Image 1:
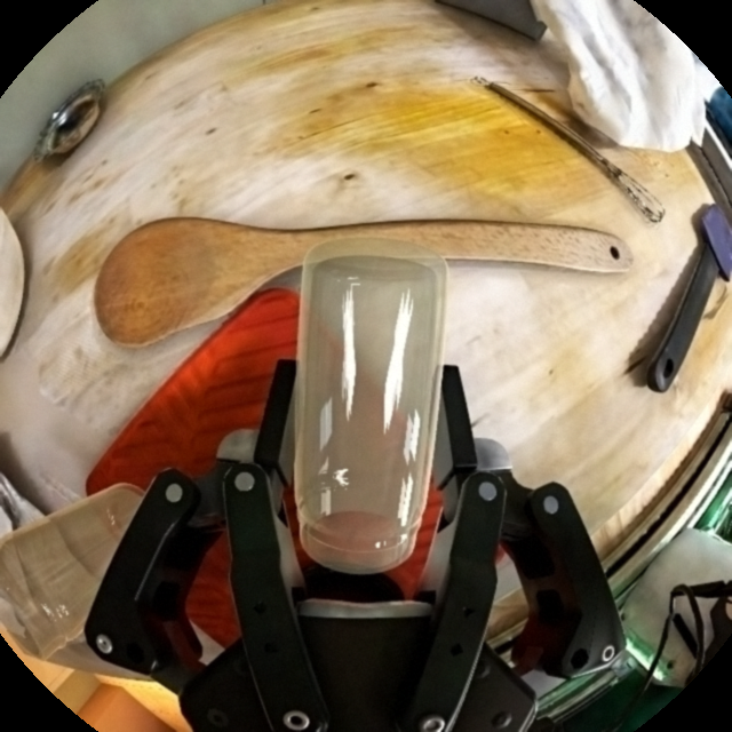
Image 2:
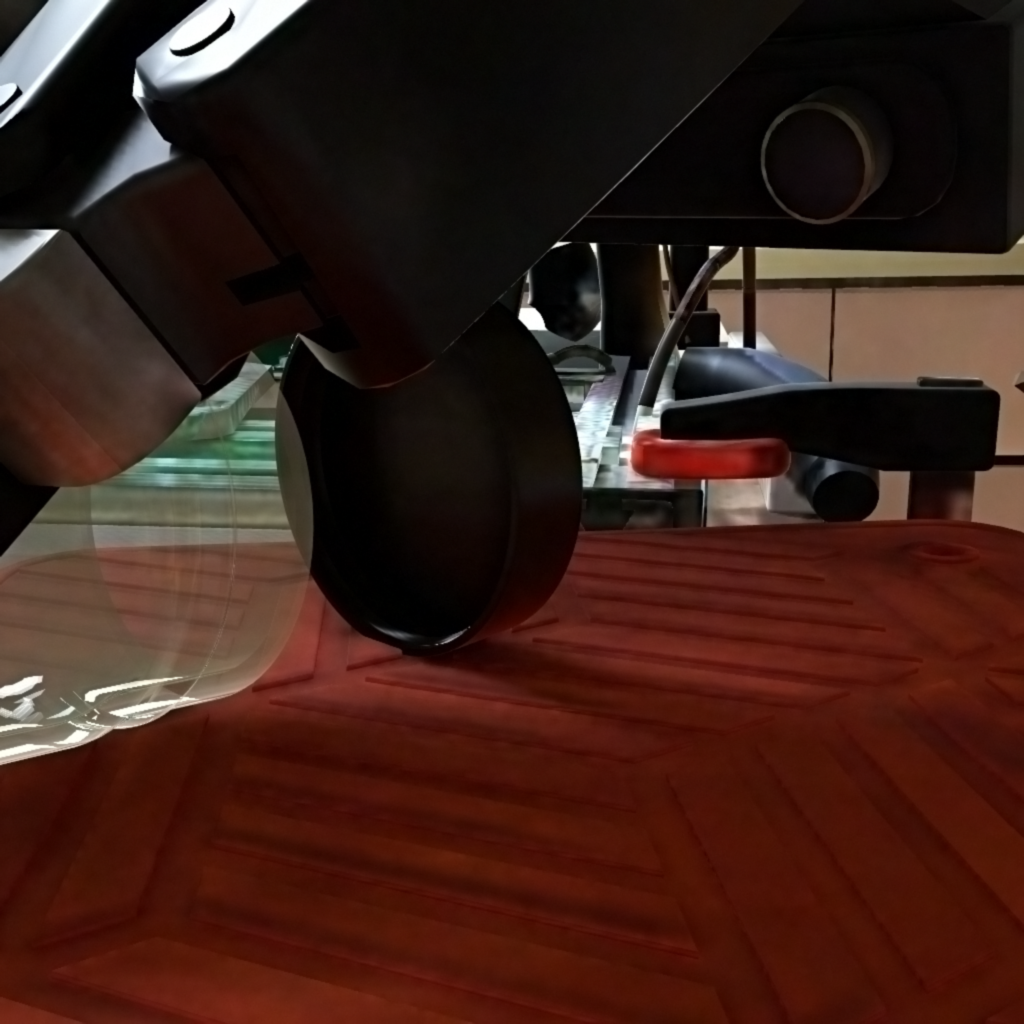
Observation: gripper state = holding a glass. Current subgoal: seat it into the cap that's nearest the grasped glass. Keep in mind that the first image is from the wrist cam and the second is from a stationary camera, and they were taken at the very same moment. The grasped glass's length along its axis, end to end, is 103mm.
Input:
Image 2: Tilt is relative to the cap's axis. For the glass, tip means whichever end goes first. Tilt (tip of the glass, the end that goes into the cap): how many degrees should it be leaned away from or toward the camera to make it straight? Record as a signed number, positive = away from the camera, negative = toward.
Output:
-7°

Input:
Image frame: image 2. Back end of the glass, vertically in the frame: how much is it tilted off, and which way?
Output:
6°, up

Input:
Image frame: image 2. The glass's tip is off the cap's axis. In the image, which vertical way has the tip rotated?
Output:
Down
